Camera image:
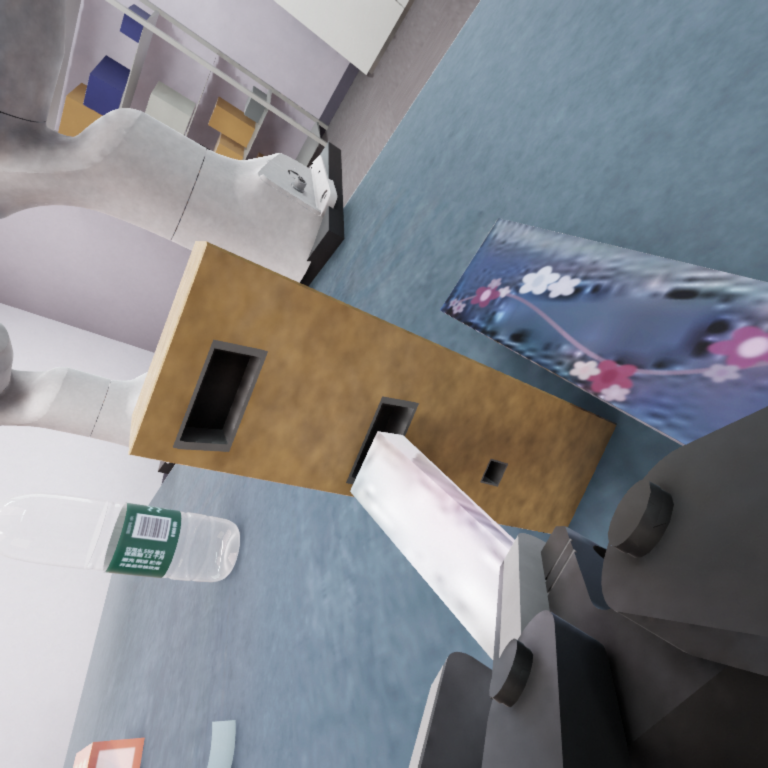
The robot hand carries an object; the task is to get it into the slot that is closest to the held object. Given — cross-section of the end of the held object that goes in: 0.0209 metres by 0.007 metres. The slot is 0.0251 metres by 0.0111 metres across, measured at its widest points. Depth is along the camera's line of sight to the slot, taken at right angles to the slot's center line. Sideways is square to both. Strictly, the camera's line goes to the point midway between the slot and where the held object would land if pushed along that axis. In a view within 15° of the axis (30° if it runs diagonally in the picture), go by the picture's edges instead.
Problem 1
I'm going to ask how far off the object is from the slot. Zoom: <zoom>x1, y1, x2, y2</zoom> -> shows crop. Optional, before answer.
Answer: <zoom>230, 330, 540, 640</zoom>
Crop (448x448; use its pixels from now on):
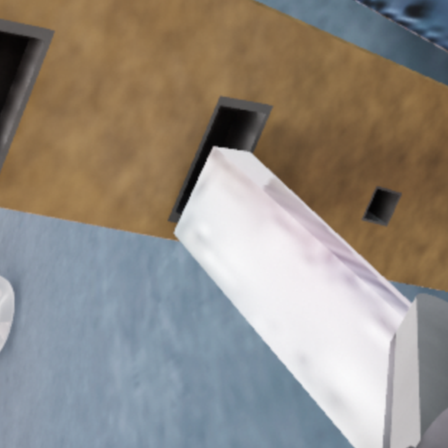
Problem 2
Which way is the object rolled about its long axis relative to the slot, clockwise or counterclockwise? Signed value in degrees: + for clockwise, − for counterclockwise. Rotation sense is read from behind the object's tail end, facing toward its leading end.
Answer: -1
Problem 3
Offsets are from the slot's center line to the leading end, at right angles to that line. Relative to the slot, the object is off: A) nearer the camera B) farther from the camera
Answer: A
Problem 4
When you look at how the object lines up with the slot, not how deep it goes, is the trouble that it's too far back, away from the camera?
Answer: No
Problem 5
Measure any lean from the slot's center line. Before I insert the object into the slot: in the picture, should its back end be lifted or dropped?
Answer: Lifted
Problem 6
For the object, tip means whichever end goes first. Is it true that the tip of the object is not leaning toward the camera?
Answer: No
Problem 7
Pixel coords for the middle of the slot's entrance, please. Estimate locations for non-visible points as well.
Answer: [221, 162]
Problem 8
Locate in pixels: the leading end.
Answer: [207, 190]
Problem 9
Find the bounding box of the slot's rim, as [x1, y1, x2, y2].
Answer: [175, 107, 265, 214]
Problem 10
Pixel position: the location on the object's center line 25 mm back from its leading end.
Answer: [279, 267]
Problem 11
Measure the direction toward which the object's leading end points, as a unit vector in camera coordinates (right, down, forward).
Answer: [-0.50, -0.39, 0.77]
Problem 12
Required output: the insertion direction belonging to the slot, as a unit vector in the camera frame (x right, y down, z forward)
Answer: [-0.44, -0.27, 0.85]
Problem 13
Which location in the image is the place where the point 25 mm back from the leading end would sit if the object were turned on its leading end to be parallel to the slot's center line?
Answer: [271, 253]
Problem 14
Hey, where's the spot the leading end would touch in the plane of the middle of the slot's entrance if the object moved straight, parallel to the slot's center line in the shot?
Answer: [198, 181]
